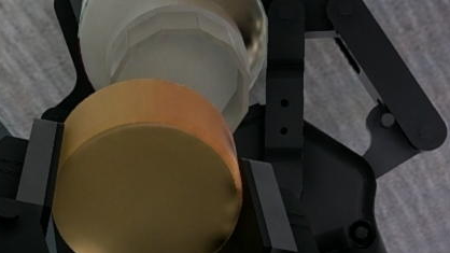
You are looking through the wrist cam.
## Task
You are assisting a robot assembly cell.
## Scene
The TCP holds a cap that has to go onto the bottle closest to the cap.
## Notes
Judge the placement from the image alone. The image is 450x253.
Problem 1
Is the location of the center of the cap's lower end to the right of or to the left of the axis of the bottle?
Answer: Left

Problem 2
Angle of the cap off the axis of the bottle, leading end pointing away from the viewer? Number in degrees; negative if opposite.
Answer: -4

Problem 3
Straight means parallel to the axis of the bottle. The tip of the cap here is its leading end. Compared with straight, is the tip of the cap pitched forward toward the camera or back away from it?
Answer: The tip is pitched forward toward the camera.

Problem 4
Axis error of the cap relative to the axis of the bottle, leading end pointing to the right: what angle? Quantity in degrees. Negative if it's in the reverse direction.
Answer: 0

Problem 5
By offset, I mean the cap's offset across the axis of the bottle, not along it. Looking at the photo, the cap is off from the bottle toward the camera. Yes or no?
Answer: No

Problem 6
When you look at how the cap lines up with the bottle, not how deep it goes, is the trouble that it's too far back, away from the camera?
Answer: Yes
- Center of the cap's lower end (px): (144, 160)
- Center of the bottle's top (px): (180, 95)
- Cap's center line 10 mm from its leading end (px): (145, 183)
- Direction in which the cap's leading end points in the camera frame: [0.00, -0.53, 0.85]
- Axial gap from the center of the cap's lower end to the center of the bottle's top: 24.5 mm
